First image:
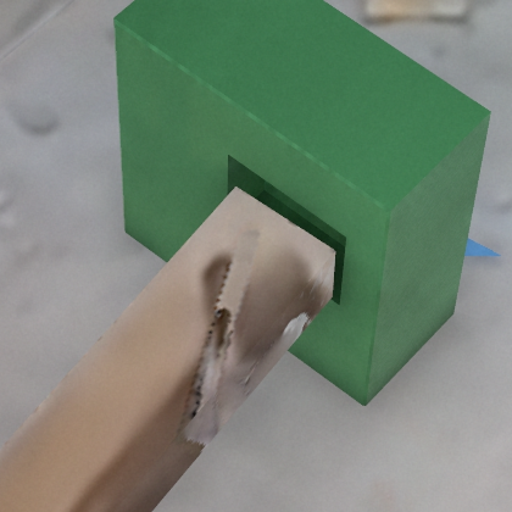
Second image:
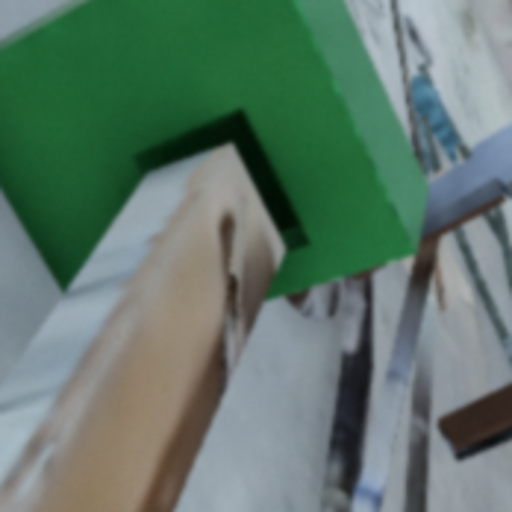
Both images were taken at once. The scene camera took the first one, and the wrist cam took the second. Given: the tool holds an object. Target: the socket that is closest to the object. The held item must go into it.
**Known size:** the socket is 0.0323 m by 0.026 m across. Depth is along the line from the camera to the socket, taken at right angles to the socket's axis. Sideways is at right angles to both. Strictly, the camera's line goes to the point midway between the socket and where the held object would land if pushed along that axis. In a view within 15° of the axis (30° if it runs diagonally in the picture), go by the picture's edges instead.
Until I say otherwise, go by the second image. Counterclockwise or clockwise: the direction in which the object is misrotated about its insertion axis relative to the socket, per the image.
clockwise
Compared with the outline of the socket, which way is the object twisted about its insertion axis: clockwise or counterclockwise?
It's twisted clockwise.
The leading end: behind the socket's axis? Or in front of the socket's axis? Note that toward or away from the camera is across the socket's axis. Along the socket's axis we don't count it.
behind
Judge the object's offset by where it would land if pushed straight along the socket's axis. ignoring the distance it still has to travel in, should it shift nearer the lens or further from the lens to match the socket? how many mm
nearer the lens, 1.8 mm
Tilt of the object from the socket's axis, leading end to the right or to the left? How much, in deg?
right, 1 degree
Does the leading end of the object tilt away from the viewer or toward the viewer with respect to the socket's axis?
toward
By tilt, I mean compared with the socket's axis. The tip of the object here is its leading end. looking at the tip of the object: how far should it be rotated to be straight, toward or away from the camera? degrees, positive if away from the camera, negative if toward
+5°
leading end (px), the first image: (286, 240)
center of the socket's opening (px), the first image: (284, 230)
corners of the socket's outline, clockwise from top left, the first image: (228, 154), (346, 237), (339, 305), (226, 224)
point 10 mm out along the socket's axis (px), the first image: (254, 259)
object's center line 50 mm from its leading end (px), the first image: (133, 406)
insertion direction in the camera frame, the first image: [0.61, -0.62, 0.49]
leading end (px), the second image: (217, 209)
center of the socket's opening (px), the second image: (220, 199)
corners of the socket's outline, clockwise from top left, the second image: (131, 156), (242, 107), (311, 244), (200, 281)
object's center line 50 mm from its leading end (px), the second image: (132, 346)
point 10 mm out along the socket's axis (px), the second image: (208, 220)
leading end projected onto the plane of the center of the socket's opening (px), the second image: (218, 207)
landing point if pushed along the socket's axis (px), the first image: (289, 237)
